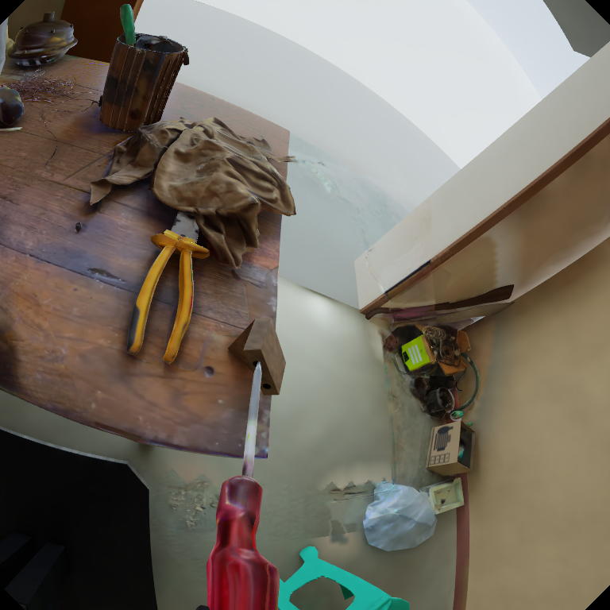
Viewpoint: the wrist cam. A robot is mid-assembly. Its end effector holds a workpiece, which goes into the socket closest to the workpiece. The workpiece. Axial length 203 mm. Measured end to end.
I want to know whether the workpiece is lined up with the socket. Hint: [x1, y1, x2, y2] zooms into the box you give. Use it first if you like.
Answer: [200, 330, 300, 430]
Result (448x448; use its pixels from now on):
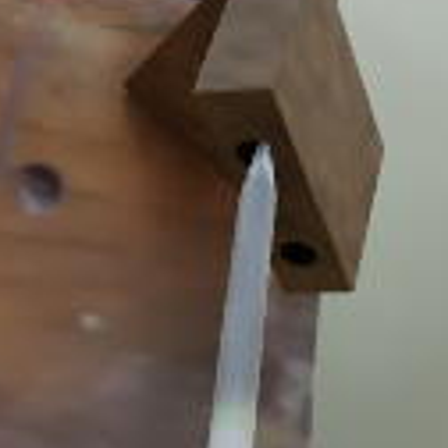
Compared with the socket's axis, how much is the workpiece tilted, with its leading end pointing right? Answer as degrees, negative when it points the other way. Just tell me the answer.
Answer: -5.3
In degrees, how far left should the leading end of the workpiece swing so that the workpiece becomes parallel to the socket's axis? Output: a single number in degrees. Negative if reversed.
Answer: -5.3
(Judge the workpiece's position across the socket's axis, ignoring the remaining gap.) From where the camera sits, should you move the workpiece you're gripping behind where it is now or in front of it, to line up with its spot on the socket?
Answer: Behind
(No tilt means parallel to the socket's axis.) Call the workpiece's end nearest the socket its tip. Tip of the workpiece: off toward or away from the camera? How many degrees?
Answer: Away, 9.5°
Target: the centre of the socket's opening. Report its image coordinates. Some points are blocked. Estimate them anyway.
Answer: [255, 154]
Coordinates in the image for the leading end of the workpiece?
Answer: [264, 147]
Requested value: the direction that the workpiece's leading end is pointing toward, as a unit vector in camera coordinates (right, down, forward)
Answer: [-0.04, -0.45, 0.89]
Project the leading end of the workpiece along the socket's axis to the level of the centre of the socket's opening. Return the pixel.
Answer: [267, 136]
